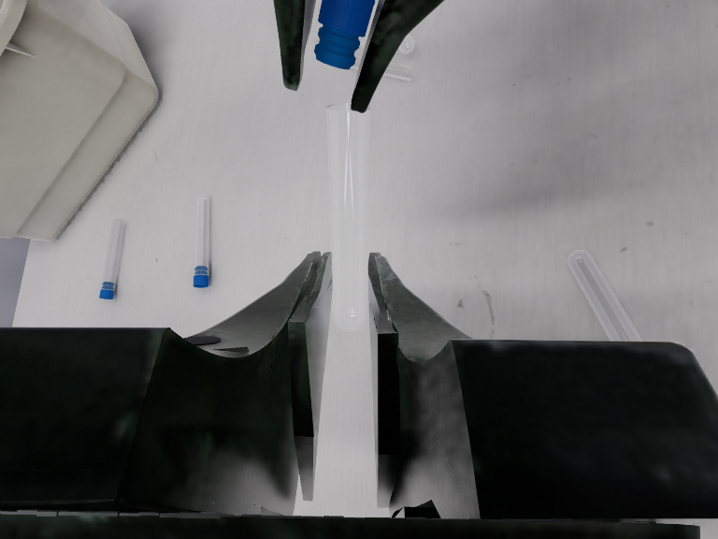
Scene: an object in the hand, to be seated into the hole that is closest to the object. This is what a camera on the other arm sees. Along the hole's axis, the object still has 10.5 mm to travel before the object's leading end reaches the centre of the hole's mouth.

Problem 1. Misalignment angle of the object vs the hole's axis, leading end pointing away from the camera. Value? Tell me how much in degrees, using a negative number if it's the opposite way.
+2
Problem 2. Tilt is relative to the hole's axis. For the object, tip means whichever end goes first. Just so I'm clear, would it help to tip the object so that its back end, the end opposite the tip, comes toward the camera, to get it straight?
No
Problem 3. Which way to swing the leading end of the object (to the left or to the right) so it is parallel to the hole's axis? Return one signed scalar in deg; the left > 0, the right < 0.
-16
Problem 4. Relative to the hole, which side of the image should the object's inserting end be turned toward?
Right
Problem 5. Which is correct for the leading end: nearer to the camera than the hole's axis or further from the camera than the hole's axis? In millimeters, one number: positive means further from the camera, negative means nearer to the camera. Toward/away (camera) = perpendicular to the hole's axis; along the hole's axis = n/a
+1.7
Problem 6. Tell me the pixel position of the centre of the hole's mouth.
(348, 106)
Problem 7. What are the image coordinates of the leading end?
(332, 63)
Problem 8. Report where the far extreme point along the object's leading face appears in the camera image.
(333, 60)
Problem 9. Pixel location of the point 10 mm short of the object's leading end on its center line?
(343, 22)
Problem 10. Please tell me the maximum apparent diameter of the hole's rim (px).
41 px
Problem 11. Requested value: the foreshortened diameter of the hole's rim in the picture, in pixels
8 px
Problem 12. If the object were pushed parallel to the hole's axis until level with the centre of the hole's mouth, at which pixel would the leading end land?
(333, 105)
